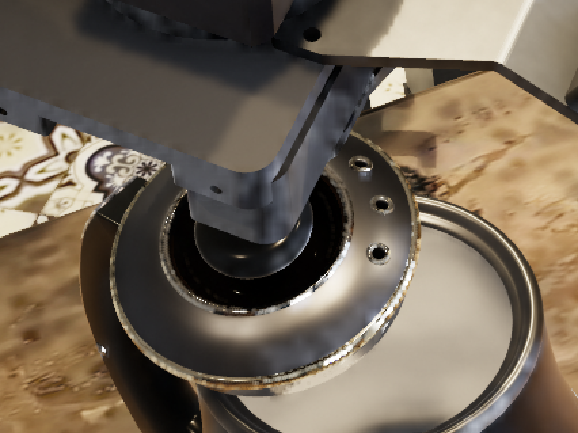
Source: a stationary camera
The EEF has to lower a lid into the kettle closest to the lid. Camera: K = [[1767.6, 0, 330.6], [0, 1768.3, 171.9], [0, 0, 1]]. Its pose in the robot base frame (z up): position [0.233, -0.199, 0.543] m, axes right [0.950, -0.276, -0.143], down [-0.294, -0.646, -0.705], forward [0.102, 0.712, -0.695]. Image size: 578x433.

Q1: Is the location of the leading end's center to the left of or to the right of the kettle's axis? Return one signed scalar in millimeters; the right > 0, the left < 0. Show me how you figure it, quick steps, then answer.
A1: Leading end at (276, 276), kettle at (363, 316)
Gap along the axis ≈ 12.2 mm
Pushed straight in, it lands at (283, 307)
Its miss has a component of 75.5 px to the left
Scale that way ≈ 3.88 px/mm
Offset = 75.5 / 3.88 = 19.5 mm
Answer: -19.5

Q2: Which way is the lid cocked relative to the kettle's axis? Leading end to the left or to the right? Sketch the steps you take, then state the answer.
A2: Leading end at (276, 276)
10 mm back along its center line: (266, 255)
If it were straight, that would be at (269, 250)
The difference has a component of 3.6 px to the left
At about 3.99 px/mm, that's 3.6 / 3.99 = 0.9 mm
Its rear end leans asin(0.9 / 10) = 5° that way, so its leading end points to the right
Answer: right

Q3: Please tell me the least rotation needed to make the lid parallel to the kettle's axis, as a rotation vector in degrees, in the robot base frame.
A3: [-8, 6, 0]

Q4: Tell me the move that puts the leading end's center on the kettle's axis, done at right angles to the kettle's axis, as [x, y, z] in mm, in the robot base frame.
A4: [18.4, -10.9, 0.0]

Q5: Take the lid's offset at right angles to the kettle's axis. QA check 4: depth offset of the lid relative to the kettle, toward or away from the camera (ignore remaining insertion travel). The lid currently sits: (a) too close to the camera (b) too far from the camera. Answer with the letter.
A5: b

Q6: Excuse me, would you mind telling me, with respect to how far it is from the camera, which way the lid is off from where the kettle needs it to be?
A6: Too far from the camera

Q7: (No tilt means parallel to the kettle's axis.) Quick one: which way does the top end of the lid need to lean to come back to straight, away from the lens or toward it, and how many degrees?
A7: Away from the lens, 8°

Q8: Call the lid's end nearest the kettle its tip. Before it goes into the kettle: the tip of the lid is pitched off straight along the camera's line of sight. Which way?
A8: Away from the lens

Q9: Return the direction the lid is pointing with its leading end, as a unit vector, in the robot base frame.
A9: [0.11, 0.14, -0.98]
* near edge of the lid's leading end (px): (302, 392)
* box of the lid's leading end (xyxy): [144, 165, 411, 398]
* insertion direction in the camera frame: [0.14, 0.71, 0.69]
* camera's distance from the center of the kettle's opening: 45.5 cm
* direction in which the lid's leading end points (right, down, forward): [0.21, 0.58, 0.79]
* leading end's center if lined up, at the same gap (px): (356, 284)
